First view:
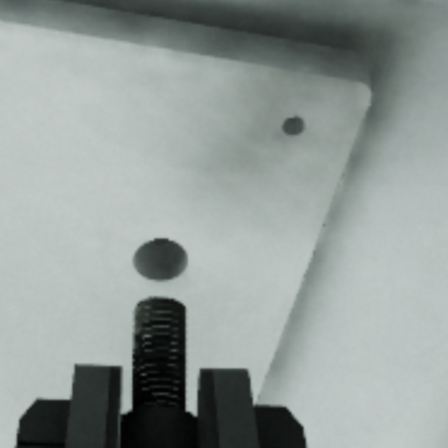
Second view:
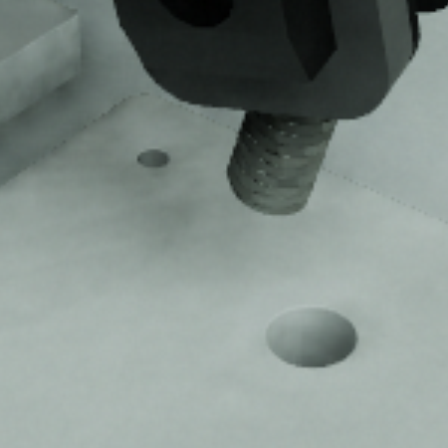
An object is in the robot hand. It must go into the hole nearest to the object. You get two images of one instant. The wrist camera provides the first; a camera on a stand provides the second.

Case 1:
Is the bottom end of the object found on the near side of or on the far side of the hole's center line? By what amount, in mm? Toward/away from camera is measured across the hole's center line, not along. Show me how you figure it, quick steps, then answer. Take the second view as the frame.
The second view: leading end at (267, 185), hole at (311, 335)
The first view: leading end at (160, 308), hole at (160, 260)
Let g be the gap along the axis, d the offset away from the second view's camera, and s the offset to the right in the second view
s ≈ -4.6 mm
In the second view it looks 13.4 mm out along the axis: 0.75 g + 0.66 d + 0.01 s = 13.4
In the first view it looks -0.2 mm across the axis (right is positive): 0.94 d + 0.34 s = -0.2
Solving: g = 16.7 mm, d = 1.5 mm
=> 1.5 mm to the far side

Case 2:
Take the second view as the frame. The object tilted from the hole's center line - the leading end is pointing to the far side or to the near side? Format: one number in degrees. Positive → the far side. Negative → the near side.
6
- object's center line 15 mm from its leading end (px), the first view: (159, 395)
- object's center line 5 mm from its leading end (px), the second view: (281, 145)
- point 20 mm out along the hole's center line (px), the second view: (319, 167)
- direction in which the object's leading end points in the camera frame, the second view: [-0.29, 0.69, 0.66]
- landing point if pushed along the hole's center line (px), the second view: (263, 324)
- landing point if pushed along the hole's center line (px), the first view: (158, 237)
